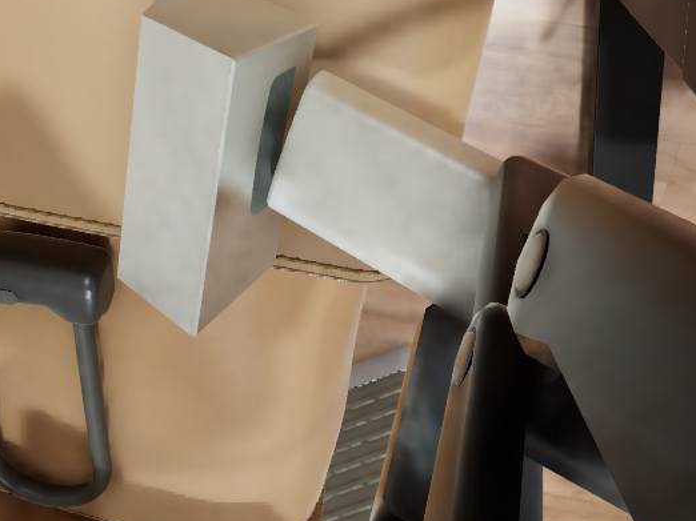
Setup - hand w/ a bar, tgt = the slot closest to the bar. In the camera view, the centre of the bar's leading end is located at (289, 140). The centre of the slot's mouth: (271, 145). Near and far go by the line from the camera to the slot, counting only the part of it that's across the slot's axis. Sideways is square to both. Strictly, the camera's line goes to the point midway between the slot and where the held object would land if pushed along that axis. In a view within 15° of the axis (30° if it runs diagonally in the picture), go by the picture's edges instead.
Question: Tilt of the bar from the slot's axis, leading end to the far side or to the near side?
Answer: Near side
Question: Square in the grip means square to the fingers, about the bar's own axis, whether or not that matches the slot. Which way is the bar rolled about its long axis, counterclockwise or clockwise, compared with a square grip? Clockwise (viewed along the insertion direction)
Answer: Counterclockwise
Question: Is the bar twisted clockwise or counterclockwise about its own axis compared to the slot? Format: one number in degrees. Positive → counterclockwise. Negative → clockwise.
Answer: 2
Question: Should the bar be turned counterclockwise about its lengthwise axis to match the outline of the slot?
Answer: No
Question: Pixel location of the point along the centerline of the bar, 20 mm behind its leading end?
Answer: (385, 193)
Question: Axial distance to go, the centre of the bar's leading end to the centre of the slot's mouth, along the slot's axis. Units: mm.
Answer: 3.0 mm
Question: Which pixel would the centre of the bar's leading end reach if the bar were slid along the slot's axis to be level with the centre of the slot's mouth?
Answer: (276, 133)
